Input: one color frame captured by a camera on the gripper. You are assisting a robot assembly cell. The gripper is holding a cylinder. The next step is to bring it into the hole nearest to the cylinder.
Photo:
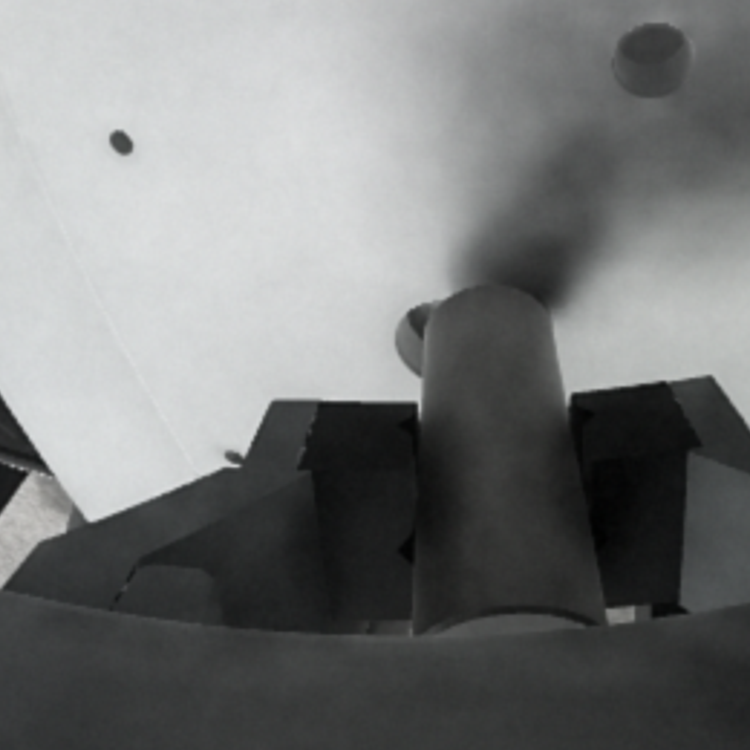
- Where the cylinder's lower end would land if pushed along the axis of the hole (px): [493, 307]

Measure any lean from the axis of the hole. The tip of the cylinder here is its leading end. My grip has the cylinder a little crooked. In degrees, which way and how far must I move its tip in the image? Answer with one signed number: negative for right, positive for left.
-8°

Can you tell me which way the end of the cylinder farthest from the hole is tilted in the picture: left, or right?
Right
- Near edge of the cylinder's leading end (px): [498, 283]
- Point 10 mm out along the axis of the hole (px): [445, 398]

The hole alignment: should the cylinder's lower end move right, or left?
Left
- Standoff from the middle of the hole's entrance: 5.6 mm
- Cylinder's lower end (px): [488, 335]

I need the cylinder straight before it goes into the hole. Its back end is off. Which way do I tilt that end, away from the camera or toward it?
Away from the camera.

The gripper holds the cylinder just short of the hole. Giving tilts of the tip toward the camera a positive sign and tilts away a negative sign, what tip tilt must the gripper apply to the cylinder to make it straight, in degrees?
+8°
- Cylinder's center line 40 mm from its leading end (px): [506, 581]

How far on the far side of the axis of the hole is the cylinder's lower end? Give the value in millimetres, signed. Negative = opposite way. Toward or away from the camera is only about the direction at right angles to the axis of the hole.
-8.6
